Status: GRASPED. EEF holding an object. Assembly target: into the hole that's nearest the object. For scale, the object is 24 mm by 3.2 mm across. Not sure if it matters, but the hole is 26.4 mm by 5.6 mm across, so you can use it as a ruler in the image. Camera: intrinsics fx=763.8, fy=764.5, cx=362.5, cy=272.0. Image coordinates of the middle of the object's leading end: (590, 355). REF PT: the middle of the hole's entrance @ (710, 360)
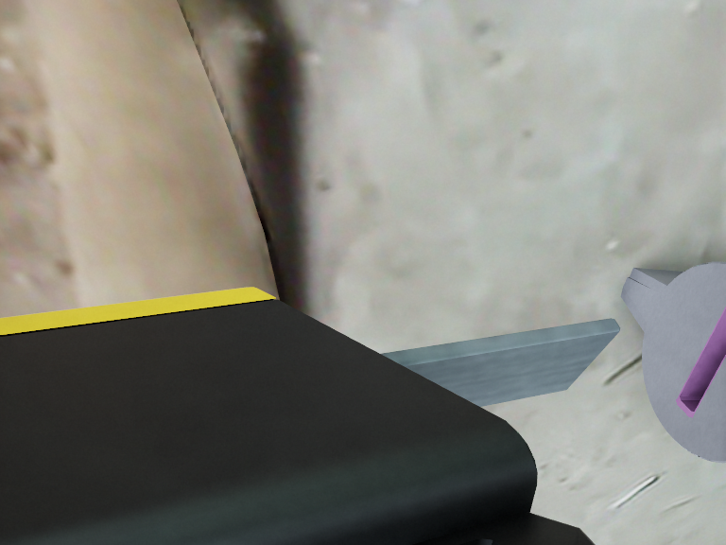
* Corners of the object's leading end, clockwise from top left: (615, 316), (623, 329), (567, 390), (560, 378)
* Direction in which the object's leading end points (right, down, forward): [0.91, -0.10, 0.40]
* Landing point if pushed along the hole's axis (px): (719, 358)
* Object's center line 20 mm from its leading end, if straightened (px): (507, 353)

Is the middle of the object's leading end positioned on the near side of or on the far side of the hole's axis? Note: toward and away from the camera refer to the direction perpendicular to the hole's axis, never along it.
Near side

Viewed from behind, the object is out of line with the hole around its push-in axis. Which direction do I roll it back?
Counterclockwise

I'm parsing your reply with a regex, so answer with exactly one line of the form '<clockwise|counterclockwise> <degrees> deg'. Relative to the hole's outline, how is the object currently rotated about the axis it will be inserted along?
clockwise 21 deg

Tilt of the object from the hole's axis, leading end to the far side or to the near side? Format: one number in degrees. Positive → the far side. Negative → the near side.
2

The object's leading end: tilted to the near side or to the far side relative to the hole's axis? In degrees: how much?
2° to the far side

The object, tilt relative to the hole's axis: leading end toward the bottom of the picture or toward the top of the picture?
Up

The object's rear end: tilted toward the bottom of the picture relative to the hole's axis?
Yes
